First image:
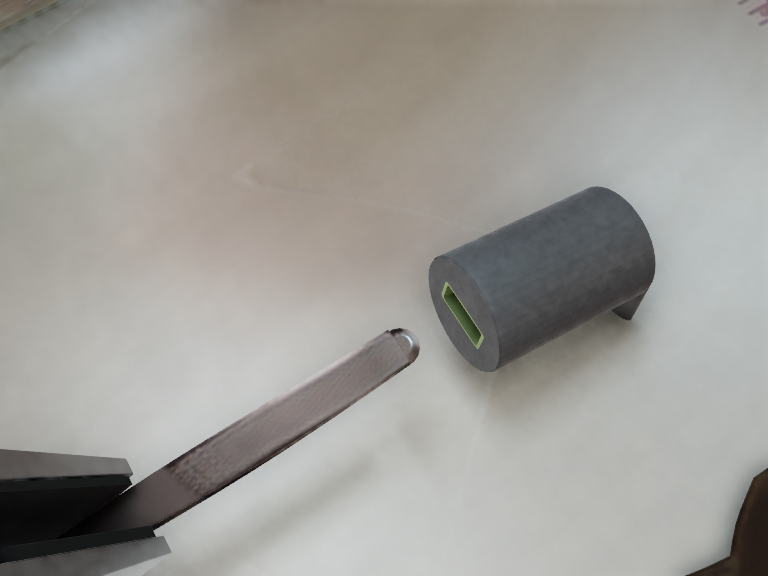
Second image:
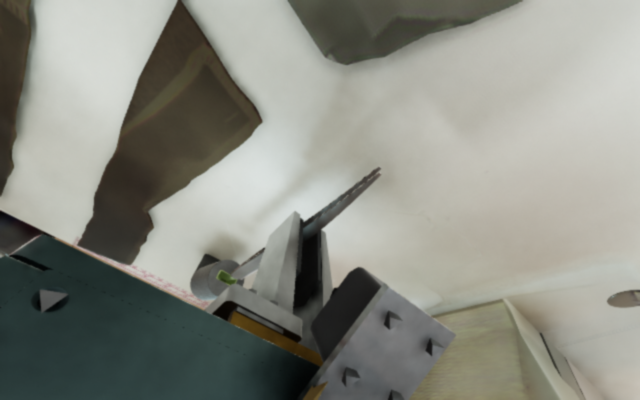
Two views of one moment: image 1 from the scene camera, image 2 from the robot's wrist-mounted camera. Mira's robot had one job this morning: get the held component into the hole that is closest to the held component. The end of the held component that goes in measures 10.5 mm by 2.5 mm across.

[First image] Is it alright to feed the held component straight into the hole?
No. Swing the held component's back end 7° toward the top of the picture and 11° nearer to the camera, pivoting on its leading end. Then guide it straight in.
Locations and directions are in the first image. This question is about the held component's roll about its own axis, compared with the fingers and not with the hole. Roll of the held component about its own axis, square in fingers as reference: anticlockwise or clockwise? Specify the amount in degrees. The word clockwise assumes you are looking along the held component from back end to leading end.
0°
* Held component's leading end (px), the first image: [416, 336]
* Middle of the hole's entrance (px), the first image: [461, 315]
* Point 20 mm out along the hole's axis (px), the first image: [388, 351]
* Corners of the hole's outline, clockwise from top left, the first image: [447, 284], [481, 334], [476, 346], [443, 297]
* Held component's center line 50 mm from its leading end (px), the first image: [228, 459]
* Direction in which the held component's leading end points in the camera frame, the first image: [0.83, -0.54, 0.13]
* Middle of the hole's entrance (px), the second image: [227, 278]
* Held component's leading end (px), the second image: [233, 277]
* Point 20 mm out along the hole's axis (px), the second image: [237, 276]
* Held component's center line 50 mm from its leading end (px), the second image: [268, 253]
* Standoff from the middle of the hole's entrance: 13 mm
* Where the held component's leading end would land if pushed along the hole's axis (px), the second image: [226, 279]
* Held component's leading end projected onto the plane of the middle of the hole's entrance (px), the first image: [462, 313]
